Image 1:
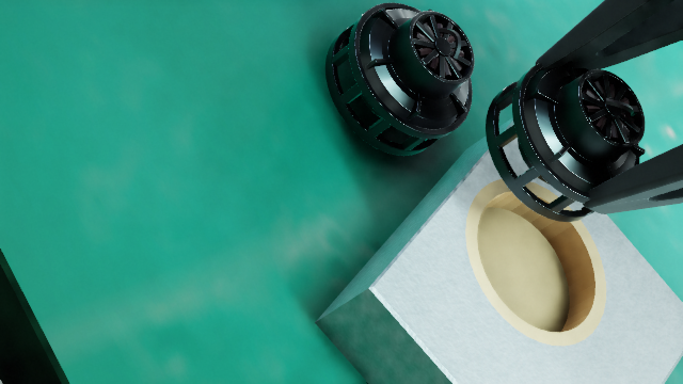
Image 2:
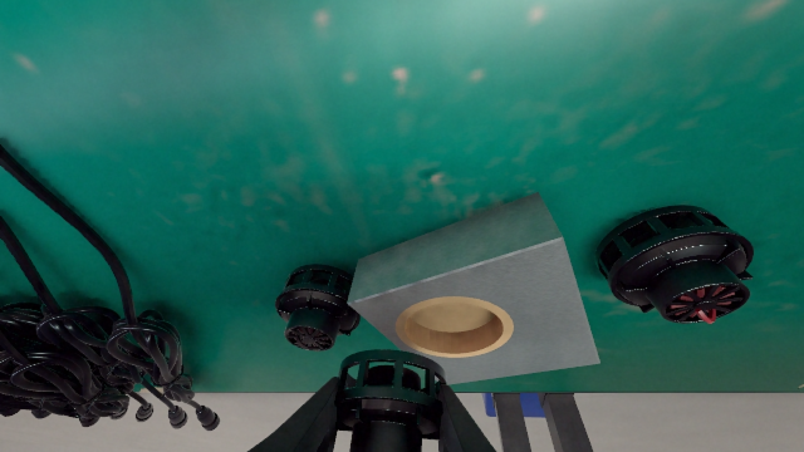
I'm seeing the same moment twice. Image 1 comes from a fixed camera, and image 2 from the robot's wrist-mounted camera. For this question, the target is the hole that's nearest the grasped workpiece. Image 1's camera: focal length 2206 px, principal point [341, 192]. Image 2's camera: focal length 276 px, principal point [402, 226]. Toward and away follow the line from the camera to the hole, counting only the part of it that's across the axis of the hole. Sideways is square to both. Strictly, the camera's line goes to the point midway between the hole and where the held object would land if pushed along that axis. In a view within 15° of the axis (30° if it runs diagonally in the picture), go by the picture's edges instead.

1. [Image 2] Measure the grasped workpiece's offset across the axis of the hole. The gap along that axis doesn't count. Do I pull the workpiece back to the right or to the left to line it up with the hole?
right
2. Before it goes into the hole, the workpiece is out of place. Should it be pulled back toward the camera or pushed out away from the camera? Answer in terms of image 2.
Pulled back
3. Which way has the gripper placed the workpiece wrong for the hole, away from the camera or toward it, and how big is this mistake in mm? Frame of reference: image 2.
Away from the camera, 0.6 mm.
